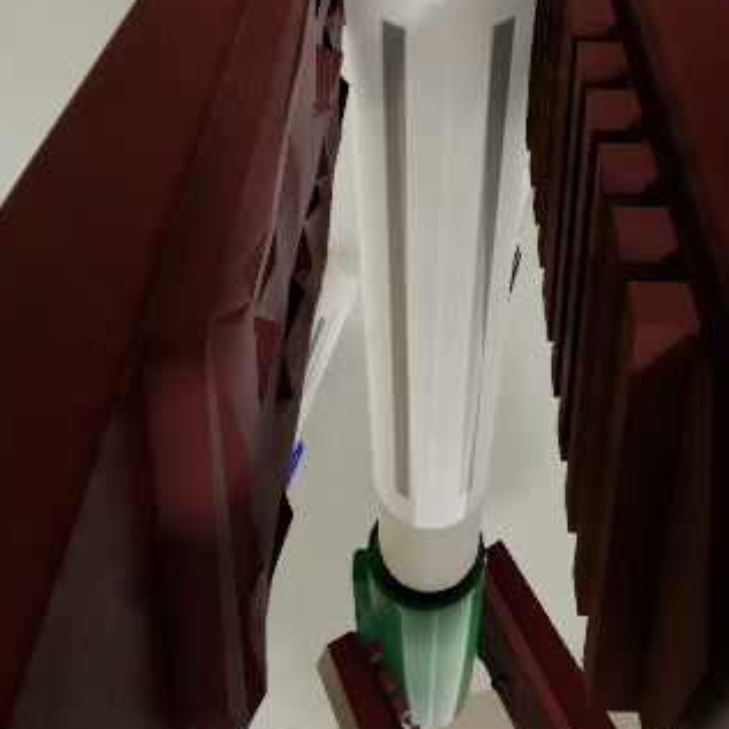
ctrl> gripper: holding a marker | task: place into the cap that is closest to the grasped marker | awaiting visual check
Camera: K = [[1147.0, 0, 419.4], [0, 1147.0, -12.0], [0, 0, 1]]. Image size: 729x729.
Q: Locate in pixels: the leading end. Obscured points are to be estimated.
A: (429, 540)
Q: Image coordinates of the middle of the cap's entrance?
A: (426, 549)
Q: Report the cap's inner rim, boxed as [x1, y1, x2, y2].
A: [373, 498, 478, 604]
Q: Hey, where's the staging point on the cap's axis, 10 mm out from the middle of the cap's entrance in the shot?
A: (425, 512)
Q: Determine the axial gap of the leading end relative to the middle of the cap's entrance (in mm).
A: 1.5
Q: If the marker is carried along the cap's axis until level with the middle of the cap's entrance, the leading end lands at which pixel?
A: (429, 545)
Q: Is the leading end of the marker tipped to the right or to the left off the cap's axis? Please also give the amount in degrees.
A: 1° left
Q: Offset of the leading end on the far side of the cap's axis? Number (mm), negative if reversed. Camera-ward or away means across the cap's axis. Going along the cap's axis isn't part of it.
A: 0.5
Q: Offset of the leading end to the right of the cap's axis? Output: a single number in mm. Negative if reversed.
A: 0.4
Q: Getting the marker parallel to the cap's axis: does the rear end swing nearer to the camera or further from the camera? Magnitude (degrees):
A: 8° further
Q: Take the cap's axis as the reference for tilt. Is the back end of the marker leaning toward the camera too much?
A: Yes
